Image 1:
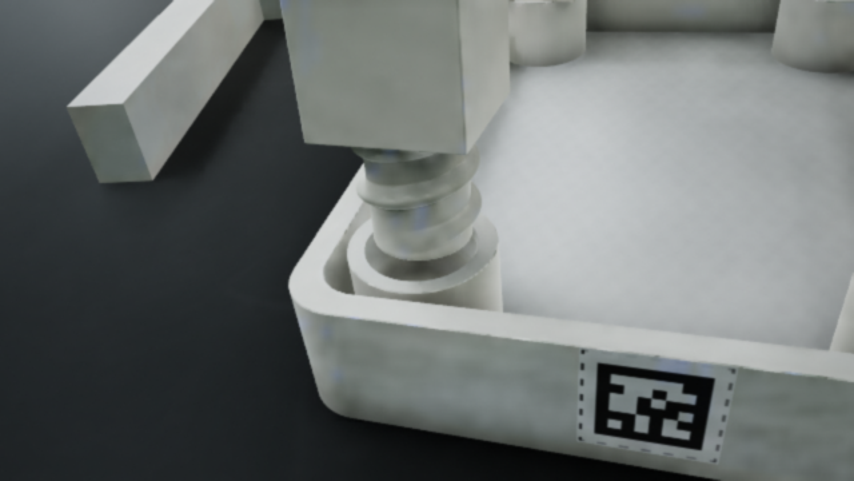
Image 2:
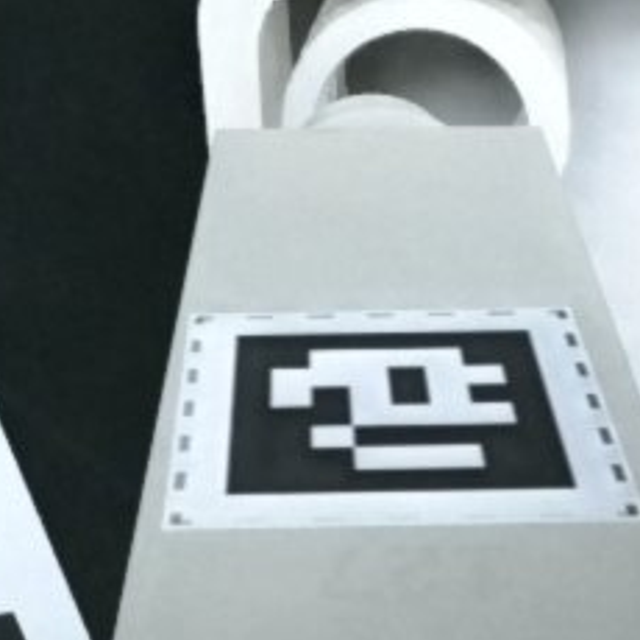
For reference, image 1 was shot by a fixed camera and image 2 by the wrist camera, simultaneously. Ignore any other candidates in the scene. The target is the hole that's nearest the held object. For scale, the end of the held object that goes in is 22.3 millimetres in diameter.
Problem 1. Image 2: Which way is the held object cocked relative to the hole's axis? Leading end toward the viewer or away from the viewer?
Away
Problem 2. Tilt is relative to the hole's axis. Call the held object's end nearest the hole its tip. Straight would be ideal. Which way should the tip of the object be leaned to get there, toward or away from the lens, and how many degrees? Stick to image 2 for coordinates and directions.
Toward the lens, 1.6°
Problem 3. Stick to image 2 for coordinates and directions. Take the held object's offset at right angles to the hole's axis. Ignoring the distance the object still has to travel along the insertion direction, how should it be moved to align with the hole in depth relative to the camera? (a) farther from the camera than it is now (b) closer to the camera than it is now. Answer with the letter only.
b
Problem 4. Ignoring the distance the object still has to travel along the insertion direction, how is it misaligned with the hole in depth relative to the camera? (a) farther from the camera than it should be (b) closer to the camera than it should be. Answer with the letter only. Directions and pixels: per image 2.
a
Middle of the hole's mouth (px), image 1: (421, 243)
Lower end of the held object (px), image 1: (423, 236)
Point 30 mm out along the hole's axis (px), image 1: (403, 119)
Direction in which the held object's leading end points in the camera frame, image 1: [0.08, 0.86, 0.51]
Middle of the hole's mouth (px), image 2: (419, 135)
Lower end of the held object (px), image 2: (370, 178)
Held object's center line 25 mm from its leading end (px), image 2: (376, 272)
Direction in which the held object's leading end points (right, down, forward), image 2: [0.01, -0.46, 0.89]
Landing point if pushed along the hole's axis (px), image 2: (375, 158)
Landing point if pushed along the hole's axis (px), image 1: (426, 259)
